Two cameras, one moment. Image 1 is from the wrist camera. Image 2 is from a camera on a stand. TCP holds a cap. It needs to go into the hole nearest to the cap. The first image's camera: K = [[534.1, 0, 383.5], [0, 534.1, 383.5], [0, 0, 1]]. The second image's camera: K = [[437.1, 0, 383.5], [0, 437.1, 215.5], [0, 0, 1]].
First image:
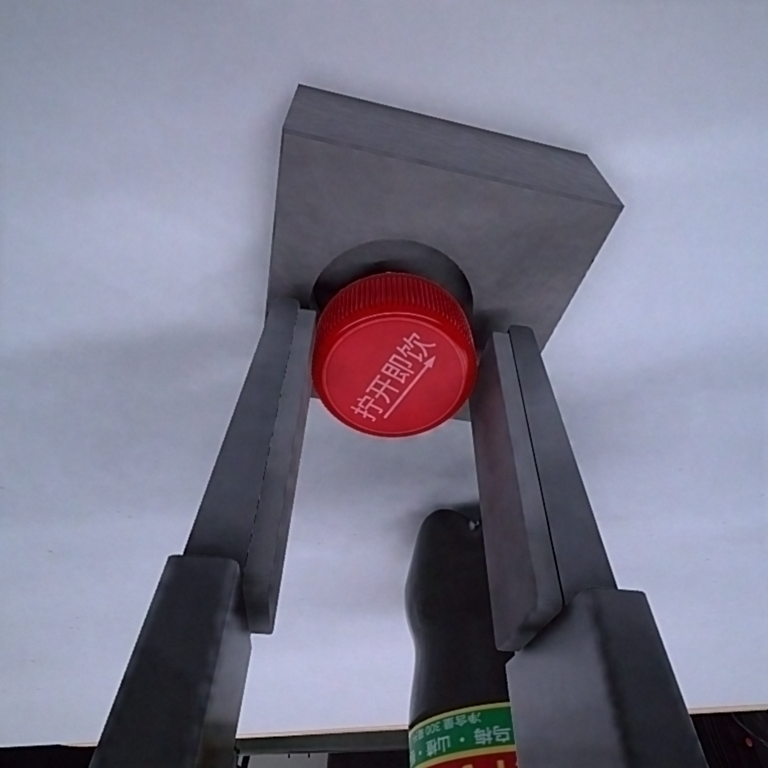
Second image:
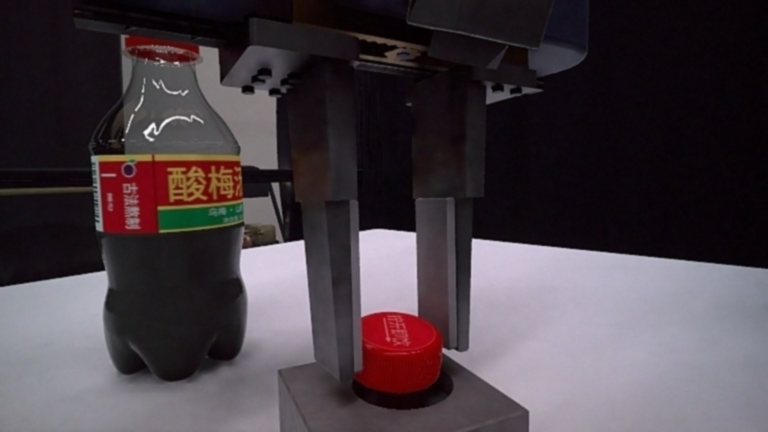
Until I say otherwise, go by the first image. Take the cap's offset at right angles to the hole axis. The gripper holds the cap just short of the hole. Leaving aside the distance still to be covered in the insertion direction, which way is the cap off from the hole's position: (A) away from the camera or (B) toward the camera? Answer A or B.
A

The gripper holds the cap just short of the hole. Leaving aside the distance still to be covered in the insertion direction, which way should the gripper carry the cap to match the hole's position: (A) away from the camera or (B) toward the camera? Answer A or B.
B

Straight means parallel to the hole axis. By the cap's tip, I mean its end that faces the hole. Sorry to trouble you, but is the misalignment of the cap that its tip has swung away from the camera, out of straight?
Yes

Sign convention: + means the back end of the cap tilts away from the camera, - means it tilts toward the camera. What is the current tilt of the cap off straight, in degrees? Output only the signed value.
-8.4
